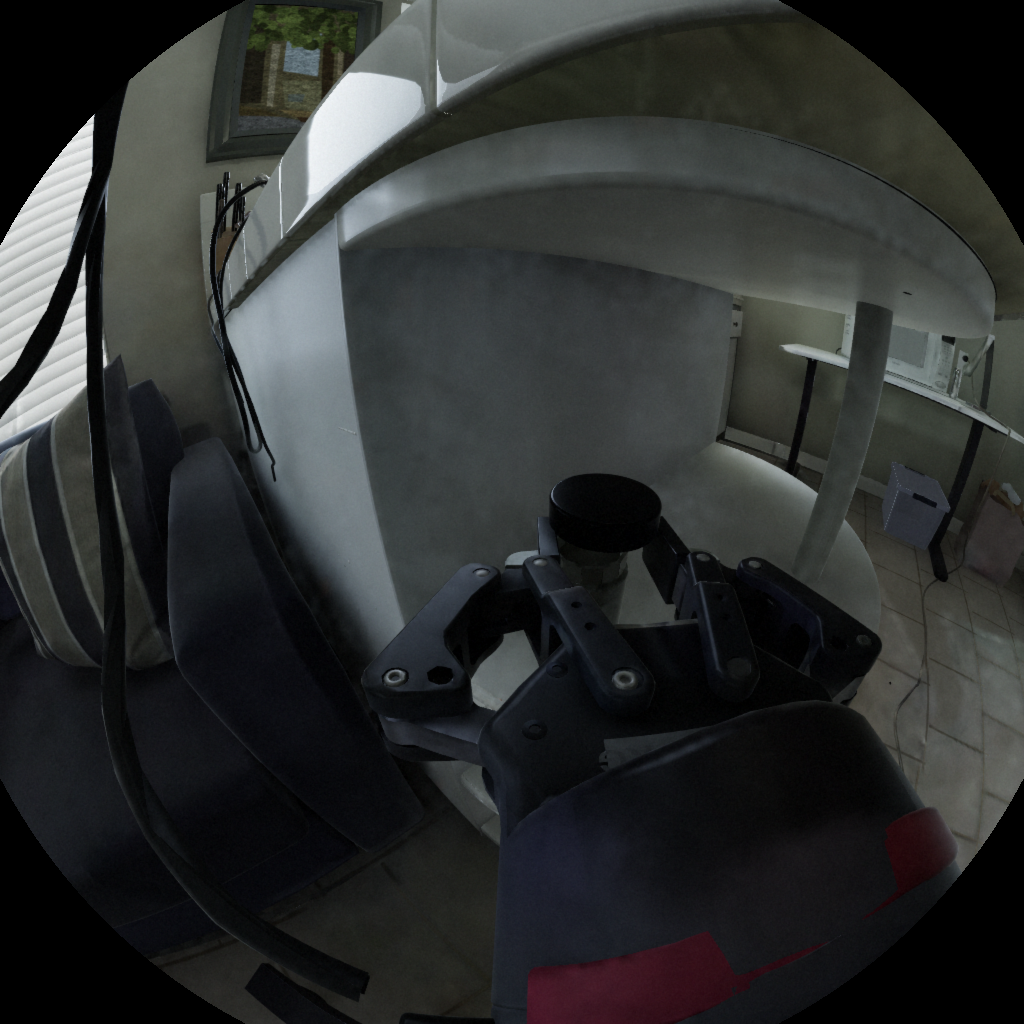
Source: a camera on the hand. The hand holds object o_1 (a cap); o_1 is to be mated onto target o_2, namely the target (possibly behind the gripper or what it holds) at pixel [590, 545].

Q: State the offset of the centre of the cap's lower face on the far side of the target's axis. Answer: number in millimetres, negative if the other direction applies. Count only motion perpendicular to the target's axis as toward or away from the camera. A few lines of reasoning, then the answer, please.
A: Lower end at [603, 521], target at [590, 545]
Gap along the axis ≈ 31.9 mm
Pushed straight on, it lands at [596, 581]
Its miss has a component of 34.9 px closer to the camera
Scale that way ≈ 1.26 px/mm
Offset = 34.9 / 1.26 = 27.7 mm
Answer: -27.7
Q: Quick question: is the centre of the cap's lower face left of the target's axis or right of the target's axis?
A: right
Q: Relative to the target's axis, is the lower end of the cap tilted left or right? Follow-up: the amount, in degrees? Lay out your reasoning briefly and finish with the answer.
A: Lower end at [603, 521]
10 mm back along its center line: [605, 499]
If it were straight, that would be at [605, 500]
The difference has a component of 0.1 px right
At about 2.5 px/mm, that's 0.1 / 2.5 = 0.0 mm
Its top leans asin(0.0 / 10) = 0° that way
Answer: 0 degrees
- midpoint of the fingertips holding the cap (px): [598, 536]
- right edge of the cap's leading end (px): [657, 527]
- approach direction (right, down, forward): [0.03, 0.86, 0.51]
